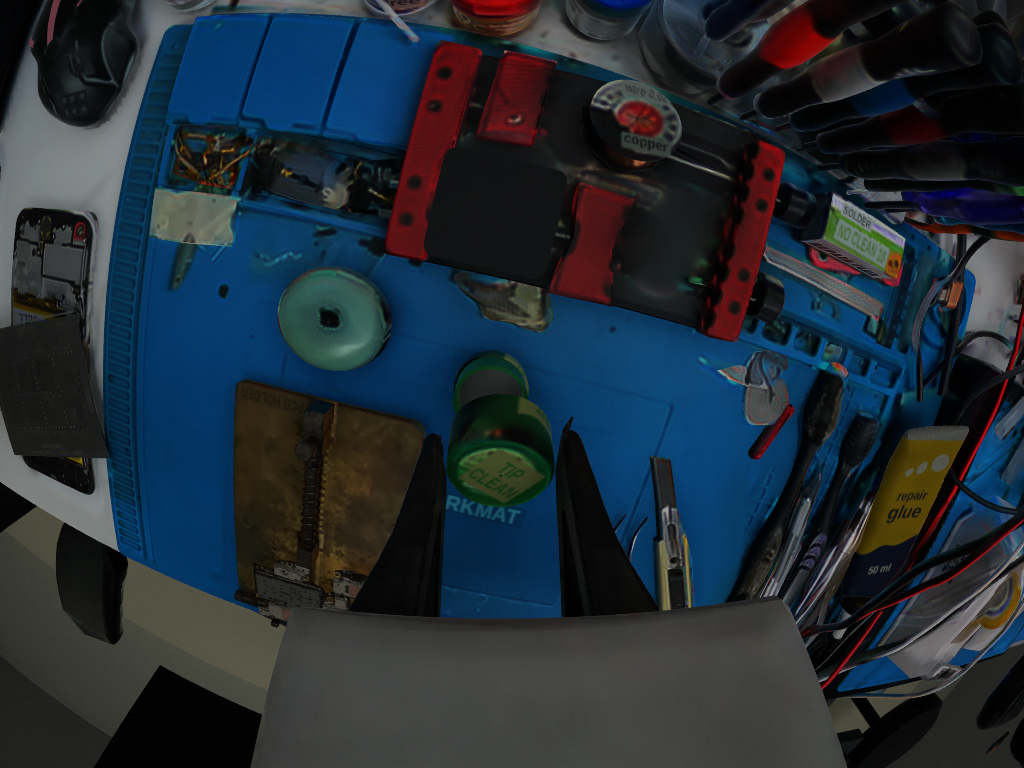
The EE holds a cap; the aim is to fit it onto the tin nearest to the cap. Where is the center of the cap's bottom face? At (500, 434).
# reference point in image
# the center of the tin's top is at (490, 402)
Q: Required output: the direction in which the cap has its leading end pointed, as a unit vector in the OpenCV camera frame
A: [-0.02, -0.58, 0.81]

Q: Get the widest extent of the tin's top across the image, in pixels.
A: 76 px

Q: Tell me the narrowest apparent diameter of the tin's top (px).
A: 72 px

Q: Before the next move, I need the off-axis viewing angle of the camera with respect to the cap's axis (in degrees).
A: 42°

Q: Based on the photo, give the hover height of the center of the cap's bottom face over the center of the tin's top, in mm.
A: 26.6 mm

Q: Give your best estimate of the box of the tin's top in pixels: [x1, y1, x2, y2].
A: [452, 365, 528, 437]

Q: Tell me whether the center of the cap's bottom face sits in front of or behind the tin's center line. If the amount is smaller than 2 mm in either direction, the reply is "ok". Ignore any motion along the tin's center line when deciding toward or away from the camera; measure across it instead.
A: ok

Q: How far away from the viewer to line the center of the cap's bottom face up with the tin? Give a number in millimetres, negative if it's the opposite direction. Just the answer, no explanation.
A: -1.5

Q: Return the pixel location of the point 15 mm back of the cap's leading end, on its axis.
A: (500, 470)

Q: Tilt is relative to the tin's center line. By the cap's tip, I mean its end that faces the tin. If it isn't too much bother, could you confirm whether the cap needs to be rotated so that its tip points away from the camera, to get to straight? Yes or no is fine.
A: Yes

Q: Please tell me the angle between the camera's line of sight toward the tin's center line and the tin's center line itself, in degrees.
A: 18°

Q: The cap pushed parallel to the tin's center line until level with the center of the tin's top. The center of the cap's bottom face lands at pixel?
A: (500, 406)

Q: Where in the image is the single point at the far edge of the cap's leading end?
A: (500, 469)

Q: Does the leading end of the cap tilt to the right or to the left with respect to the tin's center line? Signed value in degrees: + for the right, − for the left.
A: 0

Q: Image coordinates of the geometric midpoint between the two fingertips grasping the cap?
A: (501, 441)
